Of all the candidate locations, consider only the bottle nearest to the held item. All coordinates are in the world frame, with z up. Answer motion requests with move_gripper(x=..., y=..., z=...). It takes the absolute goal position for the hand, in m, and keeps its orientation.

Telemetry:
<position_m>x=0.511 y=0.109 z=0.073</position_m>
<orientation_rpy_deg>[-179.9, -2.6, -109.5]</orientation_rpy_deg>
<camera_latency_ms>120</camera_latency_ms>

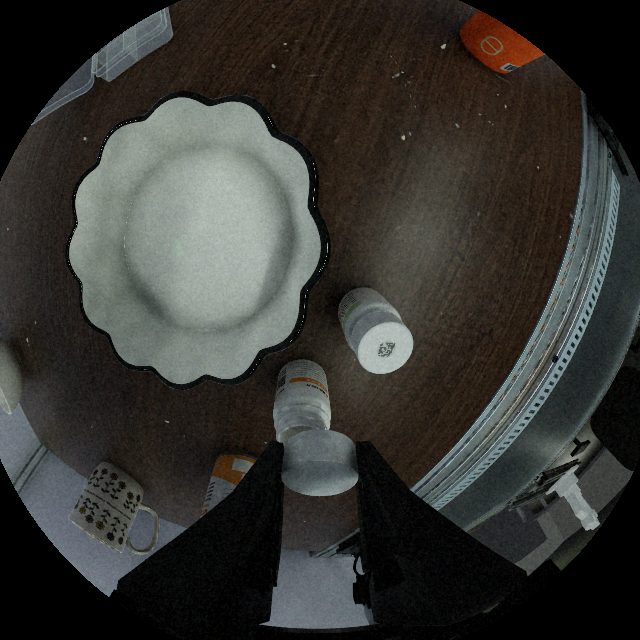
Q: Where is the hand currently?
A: x=0.511 y=0.109 z=0.073
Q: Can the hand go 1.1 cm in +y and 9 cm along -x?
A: move_gripper(x=0.421, y=0.120, z=0.073)
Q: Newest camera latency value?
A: 120 ms
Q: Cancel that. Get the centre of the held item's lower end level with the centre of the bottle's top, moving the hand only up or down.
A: move_gripper(x=0.511, y=0.109, z=0.056)
